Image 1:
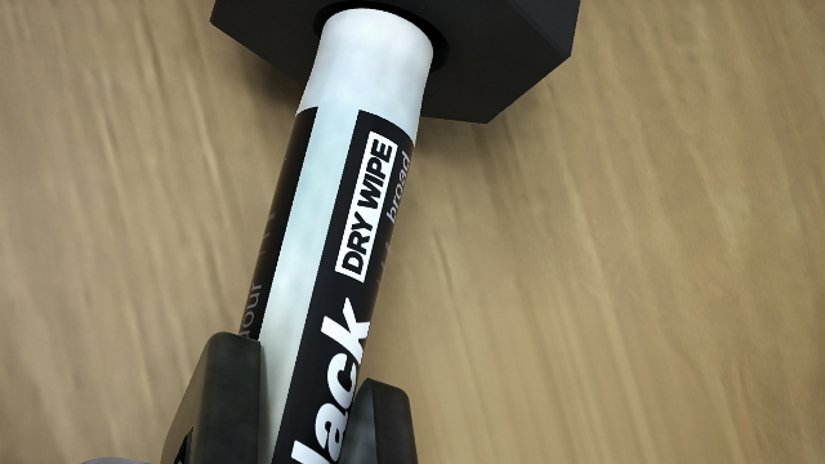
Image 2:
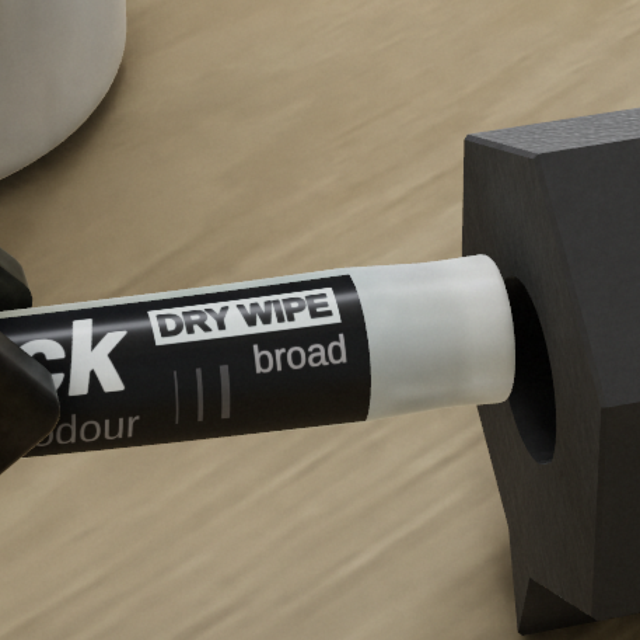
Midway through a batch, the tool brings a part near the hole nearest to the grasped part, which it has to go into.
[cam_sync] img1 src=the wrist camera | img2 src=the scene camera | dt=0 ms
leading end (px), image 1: (378, 41)
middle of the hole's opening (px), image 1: (380, 40)
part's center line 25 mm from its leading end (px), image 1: (344, 175)
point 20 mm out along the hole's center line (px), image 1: (354, 145)
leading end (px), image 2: (494, 329)
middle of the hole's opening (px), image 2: (526, 372)
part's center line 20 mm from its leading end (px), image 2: (334, 347)
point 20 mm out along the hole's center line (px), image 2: (367, 400)
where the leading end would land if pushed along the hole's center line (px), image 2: (523, 324)
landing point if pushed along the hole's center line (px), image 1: (383, 21)
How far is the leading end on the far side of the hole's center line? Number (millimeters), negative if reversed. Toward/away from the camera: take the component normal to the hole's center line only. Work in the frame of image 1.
-6.4
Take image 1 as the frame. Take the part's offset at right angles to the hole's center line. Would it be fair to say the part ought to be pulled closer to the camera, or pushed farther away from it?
pushed
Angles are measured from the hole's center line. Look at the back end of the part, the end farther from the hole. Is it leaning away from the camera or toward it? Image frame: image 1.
Toward it
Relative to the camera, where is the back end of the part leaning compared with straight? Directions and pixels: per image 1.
Toward the camera
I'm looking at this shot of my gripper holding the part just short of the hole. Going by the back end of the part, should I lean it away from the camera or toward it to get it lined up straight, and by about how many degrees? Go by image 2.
Away from the camera, 2°
